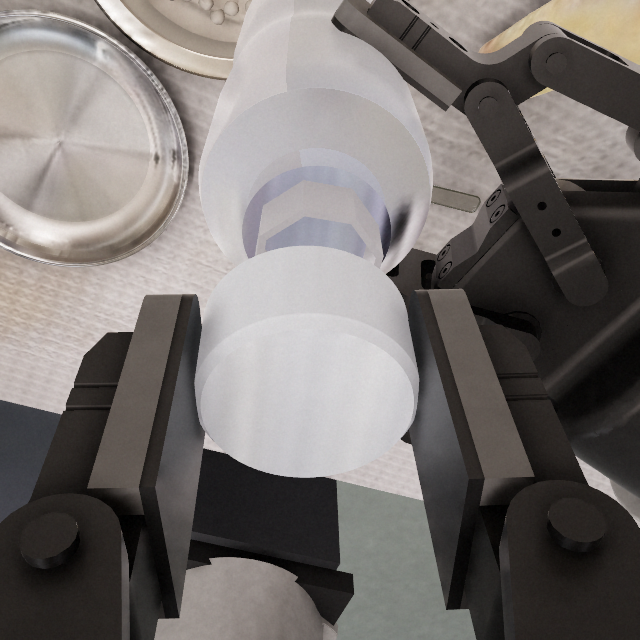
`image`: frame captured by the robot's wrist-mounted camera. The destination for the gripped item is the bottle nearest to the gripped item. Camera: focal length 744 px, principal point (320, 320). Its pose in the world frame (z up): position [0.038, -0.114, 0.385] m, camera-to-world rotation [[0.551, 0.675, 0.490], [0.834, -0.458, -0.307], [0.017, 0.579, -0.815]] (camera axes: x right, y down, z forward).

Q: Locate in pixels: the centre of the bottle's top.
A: (317, 269)
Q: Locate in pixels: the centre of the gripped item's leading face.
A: (305, 330)
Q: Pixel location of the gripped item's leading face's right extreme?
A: (407, 328)
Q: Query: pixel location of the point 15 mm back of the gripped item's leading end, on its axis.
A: (307, 401)
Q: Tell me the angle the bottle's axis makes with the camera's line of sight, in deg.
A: 31 degrees
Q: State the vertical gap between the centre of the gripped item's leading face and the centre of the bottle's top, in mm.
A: 32.3 mm
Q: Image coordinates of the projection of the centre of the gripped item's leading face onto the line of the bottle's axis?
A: (320, 374)
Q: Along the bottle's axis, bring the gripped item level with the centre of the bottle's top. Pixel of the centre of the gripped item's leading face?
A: (305, 229)
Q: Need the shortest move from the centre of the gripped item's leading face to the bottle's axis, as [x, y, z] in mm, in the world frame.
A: [8.5, -2.9, 0.0]
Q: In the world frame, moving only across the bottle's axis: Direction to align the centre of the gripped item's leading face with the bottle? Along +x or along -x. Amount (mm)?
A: +x, 8.5 mm
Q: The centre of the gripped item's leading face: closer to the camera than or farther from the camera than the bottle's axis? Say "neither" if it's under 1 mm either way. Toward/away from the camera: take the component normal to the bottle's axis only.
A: closer
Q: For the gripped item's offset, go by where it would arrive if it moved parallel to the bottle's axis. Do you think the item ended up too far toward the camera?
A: Yes
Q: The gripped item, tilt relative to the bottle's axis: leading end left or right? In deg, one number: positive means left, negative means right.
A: 1
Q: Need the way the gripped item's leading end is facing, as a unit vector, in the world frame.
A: [-0.07, 0.03, -1.00]
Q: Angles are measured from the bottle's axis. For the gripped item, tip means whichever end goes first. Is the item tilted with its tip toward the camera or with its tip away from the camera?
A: It's tilted 4° with its tip toward the camera.
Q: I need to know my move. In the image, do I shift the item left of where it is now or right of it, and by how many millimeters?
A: Right of it, 2.2 mm
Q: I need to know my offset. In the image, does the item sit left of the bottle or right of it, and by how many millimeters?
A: Left of it, 2.2 mm
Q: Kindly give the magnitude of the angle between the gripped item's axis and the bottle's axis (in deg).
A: 4 degrees
